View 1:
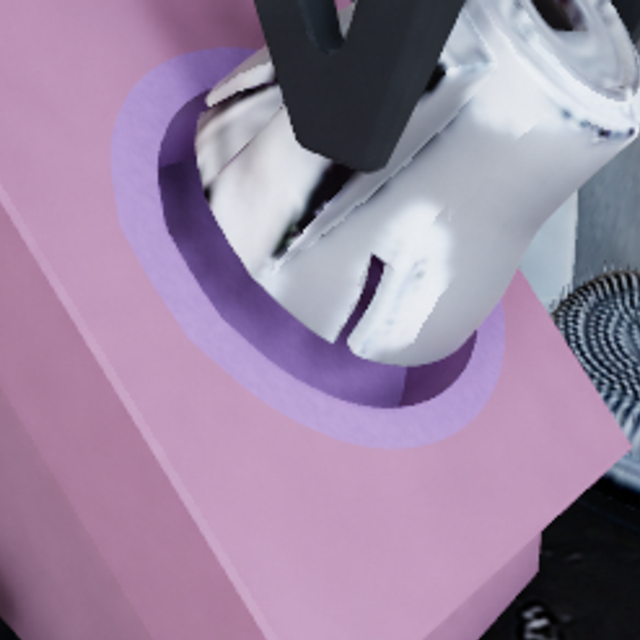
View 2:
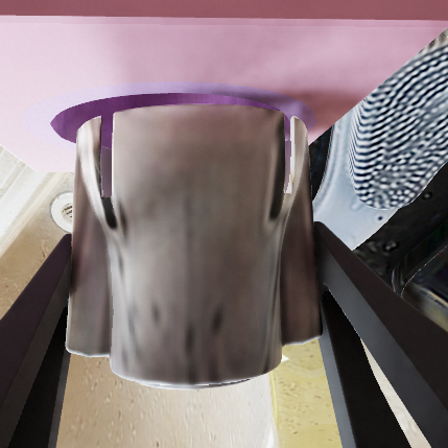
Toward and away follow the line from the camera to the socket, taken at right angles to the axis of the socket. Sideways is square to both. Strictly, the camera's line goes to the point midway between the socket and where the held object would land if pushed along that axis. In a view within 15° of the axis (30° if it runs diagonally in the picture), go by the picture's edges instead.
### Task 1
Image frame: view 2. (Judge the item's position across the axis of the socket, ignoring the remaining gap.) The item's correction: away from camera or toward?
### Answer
Away from the camera.

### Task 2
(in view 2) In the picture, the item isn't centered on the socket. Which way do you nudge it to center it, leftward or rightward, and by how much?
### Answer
Leftward, 5.8 mm

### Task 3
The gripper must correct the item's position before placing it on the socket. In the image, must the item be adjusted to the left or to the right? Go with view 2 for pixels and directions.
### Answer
To the left

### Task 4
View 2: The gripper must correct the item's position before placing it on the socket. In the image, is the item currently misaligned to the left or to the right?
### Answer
To the right
